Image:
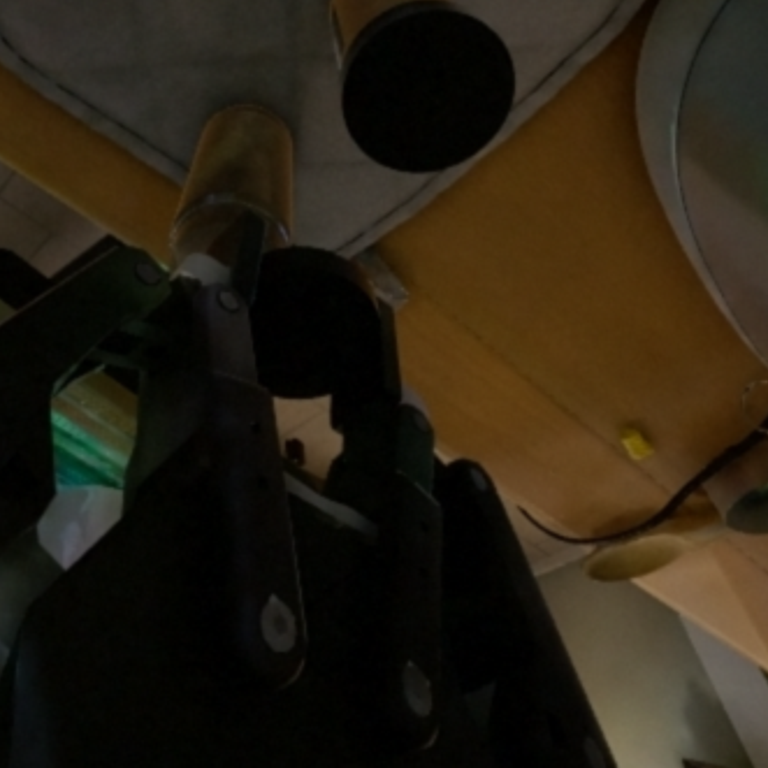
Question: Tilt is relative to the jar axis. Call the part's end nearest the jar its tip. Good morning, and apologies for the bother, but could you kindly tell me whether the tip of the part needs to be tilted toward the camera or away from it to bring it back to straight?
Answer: Toward
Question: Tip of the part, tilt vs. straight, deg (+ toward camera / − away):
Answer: -6.6°
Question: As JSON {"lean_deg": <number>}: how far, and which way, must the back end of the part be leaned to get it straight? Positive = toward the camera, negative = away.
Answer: {"lean_deg": -6.6}
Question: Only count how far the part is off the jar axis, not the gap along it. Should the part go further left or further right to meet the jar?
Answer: left
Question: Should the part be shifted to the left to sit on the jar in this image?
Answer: Yes
